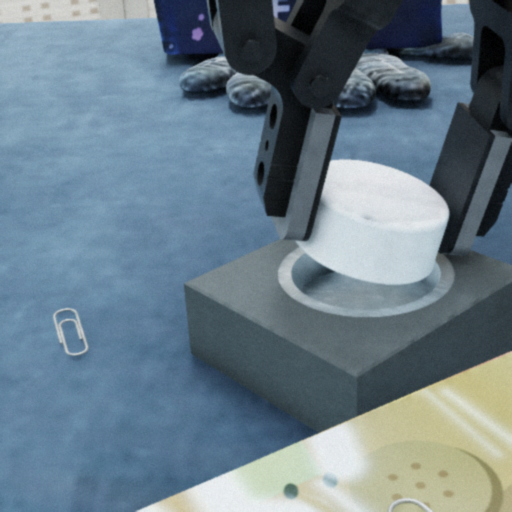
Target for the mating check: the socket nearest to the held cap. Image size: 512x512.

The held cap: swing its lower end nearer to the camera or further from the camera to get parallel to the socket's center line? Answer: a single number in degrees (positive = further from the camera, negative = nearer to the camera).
0

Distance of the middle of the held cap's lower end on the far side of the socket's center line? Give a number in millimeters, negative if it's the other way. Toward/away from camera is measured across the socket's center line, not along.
1.6

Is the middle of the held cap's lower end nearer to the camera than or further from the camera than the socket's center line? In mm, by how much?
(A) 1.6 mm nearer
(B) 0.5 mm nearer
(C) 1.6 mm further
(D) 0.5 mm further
C

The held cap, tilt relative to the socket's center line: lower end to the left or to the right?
Left

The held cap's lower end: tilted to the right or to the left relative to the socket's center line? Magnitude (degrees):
Left, 15 degrees

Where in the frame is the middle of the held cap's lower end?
x=362, y=245

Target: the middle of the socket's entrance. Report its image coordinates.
x=365, y=271

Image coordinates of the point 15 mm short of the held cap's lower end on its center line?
x=377, y=197

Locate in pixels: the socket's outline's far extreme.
x=365, y=238

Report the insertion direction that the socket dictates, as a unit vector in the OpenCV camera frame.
[0.05, 0.89, 0.46]

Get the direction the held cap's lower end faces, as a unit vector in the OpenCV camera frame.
[-0.21, 0.85, 0.48]

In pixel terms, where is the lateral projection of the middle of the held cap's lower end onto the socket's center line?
x=365, y=248

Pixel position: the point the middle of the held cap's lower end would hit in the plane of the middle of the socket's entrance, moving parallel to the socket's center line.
x=362, y=268

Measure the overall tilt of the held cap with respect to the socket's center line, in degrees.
15 degrees
